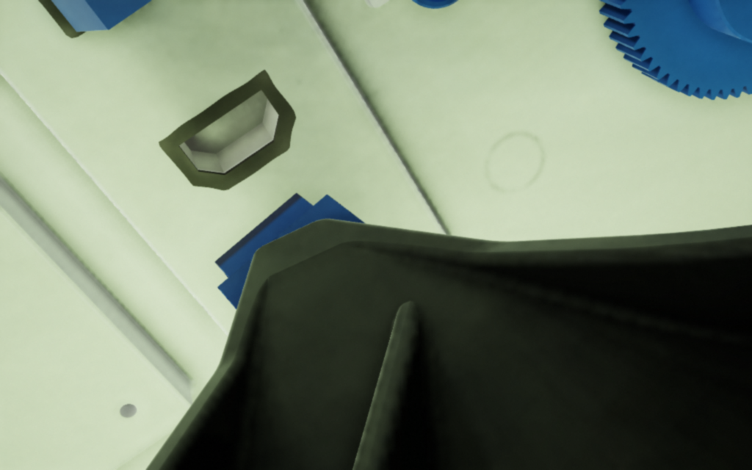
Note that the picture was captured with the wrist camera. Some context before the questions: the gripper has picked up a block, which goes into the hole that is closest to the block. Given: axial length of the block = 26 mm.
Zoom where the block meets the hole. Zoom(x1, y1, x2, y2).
zoom(90, 20, 410, 340)
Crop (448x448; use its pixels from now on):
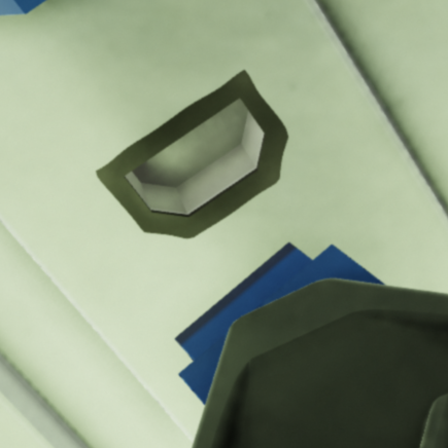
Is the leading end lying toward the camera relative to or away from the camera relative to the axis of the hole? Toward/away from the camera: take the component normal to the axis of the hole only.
Away
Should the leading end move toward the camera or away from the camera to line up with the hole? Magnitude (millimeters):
Toward, 6.2 mm
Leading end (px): (251, 313)
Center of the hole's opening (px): (202, 165)
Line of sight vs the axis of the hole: 22°
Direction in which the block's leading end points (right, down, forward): [-0.46, -0.34, 0.82]
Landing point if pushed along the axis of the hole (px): (204, 212)
